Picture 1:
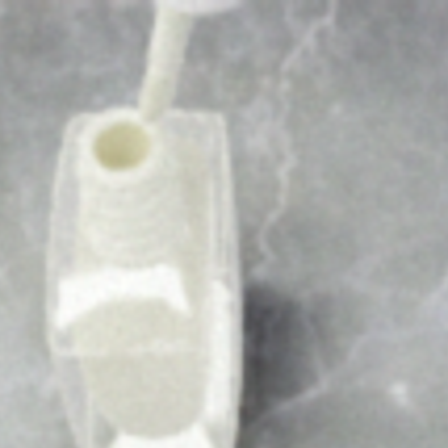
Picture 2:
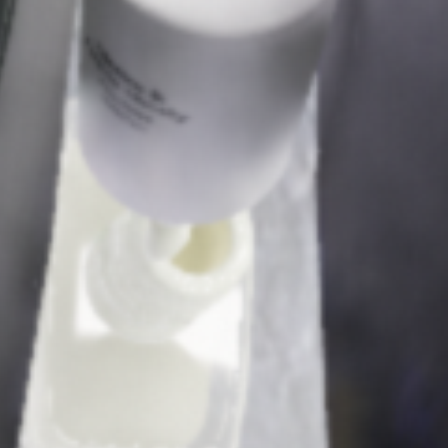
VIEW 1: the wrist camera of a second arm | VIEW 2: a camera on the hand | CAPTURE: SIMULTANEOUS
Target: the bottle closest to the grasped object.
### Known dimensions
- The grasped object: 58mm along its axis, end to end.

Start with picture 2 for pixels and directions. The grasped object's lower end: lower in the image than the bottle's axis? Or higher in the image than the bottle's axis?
lower
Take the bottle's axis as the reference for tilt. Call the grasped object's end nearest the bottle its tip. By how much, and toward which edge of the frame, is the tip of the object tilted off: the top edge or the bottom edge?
2° toward the bottom edge
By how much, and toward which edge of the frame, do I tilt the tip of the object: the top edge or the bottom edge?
2° toward the top edge
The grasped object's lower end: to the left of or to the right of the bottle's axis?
left
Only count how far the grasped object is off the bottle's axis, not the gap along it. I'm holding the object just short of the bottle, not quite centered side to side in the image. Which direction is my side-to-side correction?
Rightward.
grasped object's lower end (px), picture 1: [151, 118]
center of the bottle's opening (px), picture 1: [122, 145]
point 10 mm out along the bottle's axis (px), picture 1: [108, 85]
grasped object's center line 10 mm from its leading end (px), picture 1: [164, 60]
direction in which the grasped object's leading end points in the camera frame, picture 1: [-0.19, 0.34, 0.92]
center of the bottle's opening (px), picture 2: [197, 235]
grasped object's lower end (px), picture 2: [164, 249]
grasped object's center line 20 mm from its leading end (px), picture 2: [179, 161]
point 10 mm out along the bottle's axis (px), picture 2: [240, 200]
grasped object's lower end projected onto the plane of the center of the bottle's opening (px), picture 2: [158, 254]
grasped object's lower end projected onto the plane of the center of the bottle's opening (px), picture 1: [153, 127]
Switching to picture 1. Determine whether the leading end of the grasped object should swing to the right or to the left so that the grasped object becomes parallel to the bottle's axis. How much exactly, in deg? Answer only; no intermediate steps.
right, 16°
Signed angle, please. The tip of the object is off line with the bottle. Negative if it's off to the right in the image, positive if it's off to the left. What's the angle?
16°
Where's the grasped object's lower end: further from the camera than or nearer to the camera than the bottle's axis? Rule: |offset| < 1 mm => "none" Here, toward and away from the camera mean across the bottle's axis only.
further
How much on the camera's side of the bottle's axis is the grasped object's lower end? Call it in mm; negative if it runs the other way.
-1
